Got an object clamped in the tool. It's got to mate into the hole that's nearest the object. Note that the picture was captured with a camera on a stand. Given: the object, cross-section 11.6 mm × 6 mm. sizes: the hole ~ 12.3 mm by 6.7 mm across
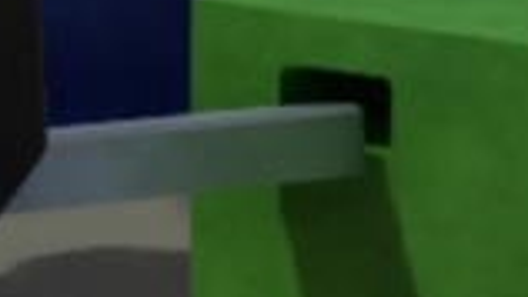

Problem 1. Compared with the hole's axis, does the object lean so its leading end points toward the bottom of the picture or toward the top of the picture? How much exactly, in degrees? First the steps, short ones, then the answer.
Leading end at (311, 140)
30 mm back along its center line: (78, 165)
If it were straight, that would be at (79, 187)
The difference has a component of 22.0 px toward the top of the picture
At about 12.18 px/mm, that's 22.0 / 12.18 = 1.8 mm
Its tail end leans asin(1.8 / 30) = 3° that way, so its leading end points toward the bottom of the picture
Answer: 3° down
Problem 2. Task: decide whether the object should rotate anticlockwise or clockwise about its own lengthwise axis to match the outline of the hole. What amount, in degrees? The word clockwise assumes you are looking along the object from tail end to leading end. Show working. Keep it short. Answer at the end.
Across its leading end, its midline runs from (308, 105) to (313, 176)
Matched to the hole, that would run from (312, 105) to (309, 175)
So it's rolled about 8° anticlockwise
Answer: 8° clockwise
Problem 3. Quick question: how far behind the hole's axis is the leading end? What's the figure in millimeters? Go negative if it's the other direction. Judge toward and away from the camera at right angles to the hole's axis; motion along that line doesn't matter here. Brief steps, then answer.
Leading end at (311, 140), hole at (335, 109)
Gap along the axis ≈ 1.2 mm
Pushed straight in, it lands at (319, 138)
Its miss has a component of 20.8 px away from the viewer
Scale that way ≈ 9.03 px/mm
Offset = 20.8 / 9.03 = 2.3 mm
Answer: 2.3
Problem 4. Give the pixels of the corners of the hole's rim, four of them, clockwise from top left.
(279, 62), (392, 78), (391, 157), (278, 140)
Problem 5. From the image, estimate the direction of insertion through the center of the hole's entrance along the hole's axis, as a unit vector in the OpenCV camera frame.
[0.64, -0.14, 0.76]
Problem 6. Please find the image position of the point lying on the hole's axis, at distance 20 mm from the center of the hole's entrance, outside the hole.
(182, 139)
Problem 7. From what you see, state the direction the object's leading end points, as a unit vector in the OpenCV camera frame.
[0.64, -0.08, 0.76]
